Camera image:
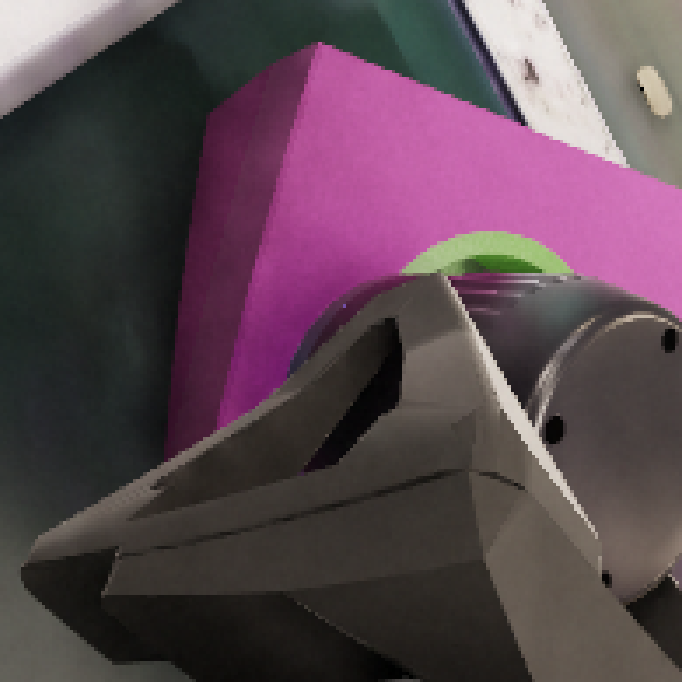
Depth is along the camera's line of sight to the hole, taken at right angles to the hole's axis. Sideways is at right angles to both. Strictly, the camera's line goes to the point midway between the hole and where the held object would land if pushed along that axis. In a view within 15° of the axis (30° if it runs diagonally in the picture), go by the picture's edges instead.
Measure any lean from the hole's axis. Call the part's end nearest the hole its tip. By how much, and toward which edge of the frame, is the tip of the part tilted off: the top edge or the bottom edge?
5° toward the bottom edge

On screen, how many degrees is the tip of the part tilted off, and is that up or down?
5°, down

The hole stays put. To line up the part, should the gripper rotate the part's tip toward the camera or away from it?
Rotate the tip 7° away from the camera.

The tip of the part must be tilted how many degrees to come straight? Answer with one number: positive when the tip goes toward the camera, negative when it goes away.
-7°

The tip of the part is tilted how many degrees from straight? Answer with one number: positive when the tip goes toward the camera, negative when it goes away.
+7°

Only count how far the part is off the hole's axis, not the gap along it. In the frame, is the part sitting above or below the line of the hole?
Below

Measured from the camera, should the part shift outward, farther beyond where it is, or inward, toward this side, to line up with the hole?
Outward

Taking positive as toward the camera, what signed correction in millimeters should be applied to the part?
-25.9 mm
